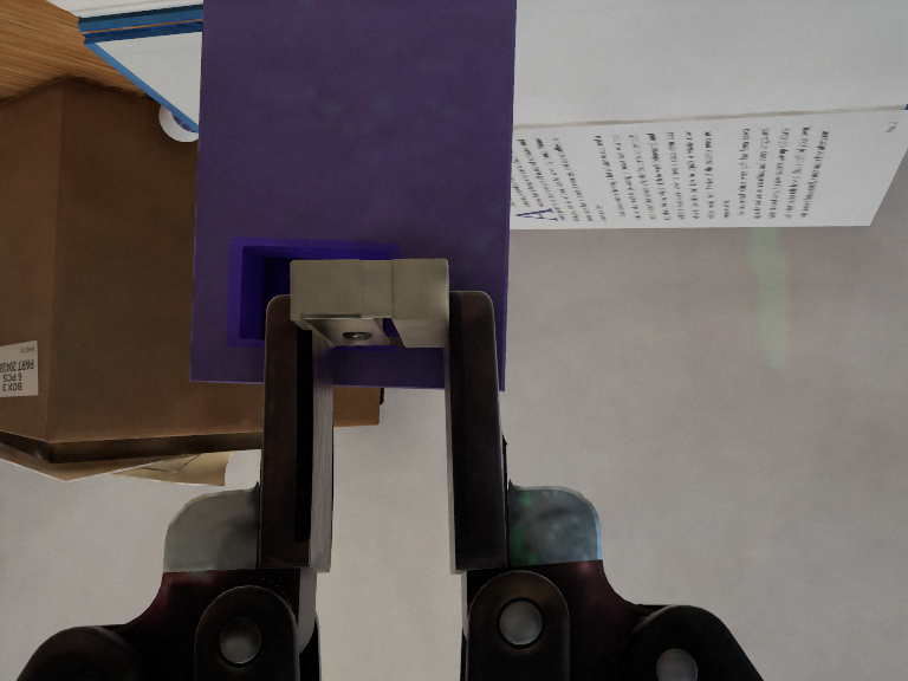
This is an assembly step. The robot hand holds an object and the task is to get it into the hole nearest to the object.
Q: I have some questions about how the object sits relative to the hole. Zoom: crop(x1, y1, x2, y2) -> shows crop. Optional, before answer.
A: crop(170, 110, 680, 620)
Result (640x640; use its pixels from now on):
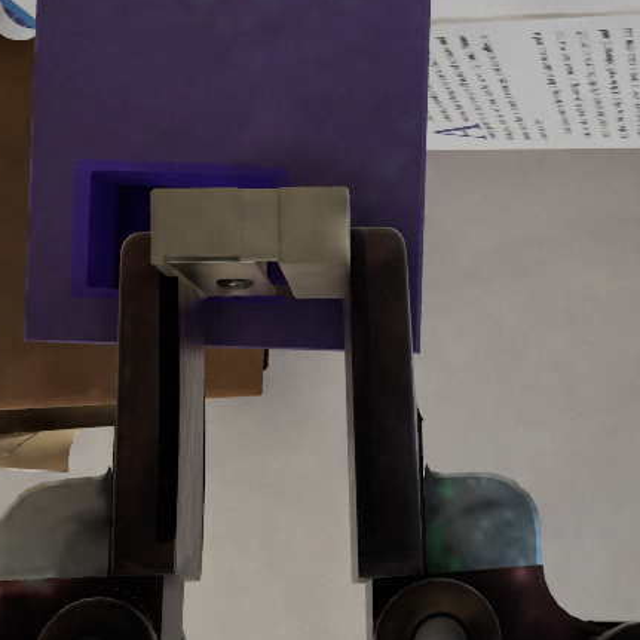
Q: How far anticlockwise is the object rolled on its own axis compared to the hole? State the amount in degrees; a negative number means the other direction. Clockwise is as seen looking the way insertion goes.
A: 2
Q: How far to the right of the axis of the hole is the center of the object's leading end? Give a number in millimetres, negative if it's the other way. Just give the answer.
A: 13.2
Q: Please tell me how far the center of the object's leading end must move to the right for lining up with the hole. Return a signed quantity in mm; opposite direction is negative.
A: -13.2
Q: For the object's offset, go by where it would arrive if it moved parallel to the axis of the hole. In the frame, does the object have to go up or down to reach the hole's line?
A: It has to go up in the frame.
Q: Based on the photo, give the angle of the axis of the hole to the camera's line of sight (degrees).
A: 9°
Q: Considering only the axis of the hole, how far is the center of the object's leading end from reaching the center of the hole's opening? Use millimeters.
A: Unclear when looking along the axis: about 0 to 12 mm. A look from the side would help.
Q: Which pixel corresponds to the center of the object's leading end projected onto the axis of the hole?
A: [169, 227]
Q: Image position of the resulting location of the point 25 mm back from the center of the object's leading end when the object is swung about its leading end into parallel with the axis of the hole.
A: [258, 244]
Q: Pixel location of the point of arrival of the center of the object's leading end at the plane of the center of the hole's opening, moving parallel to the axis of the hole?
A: [277, 259]
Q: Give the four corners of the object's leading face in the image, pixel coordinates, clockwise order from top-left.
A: [195, 213], [349, 211], [350, 298], [196, 299]
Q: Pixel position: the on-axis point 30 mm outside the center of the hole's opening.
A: [138, 212]
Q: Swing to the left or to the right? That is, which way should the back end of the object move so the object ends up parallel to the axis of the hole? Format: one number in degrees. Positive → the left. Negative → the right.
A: -1
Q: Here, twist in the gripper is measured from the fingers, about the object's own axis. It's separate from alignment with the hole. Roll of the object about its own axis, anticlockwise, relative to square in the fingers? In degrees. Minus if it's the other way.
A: -1
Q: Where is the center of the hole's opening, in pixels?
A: [180, 232]
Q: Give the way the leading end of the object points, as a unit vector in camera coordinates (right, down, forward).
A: [0.00, 0.01, 1.00]
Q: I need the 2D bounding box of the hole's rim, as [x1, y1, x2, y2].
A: [86, 169, 273, 294]
